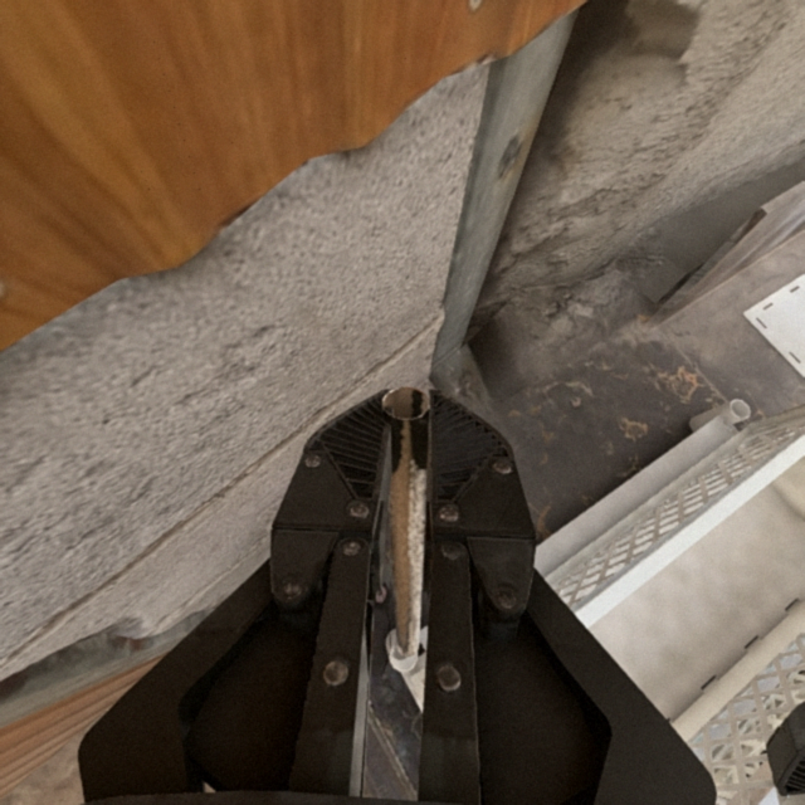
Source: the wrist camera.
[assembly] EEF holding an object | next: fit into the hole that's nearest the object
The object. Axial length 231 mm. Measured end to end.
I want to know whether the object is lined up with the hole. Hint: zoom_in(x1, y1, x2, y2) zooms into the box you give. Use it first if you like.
zoom_in(320, 580, 450, 710)
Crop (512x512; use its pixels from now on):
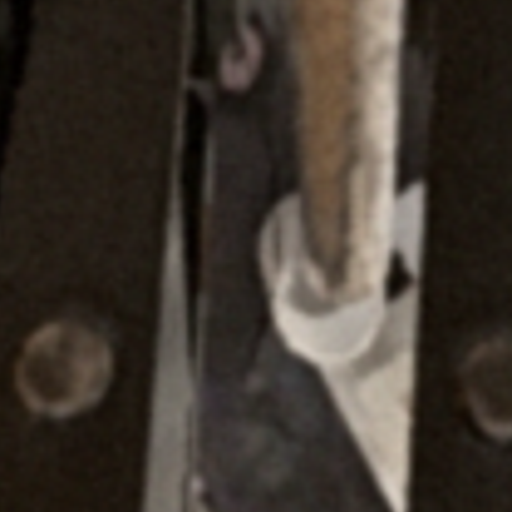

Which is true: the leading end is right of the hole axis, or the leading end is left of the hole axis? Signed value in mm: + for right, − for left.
2.2

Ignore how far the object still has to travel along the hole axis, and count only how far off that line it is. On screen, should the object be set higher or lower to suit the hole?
lower

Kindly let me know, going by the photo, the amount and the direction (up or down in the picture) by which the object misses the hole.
Up, 8.5 mm

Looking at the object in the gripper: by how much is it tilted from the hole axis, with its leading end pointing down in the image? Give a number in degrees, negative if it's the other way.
26

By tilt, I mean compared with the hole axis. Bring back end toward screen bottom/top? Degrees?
Toward screen bottom, 26°

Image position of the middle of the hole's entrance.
(329, 299)

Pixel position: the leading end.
(345, 255)

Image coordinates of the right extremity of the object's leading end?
(389, 253)

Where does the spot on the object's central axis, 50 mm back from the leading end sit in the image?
(345, 146)

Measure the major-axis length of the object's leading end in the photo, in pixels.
97 px

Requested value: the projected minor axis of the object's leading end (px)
87 px

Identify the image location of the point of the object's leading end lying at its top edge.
(345, 207)

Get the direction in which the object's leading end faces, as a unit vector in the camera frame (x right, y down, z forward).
[0.01, 0.73, 0.68]

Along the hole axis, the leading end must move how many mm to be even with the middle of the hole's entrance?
Hard to tell from nearly end-on: probably 0 to 22 mm. A look from the side would help.

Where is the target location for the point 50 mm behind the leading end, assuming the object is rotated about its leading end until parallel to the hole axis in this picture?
(378, 317)

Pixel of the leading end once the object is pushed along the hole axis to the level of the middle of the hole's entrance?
(341, 245)

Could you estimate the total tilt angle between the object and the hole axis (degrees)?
27 degrees

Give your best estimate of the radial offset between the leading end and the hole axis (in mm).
8.8 mm
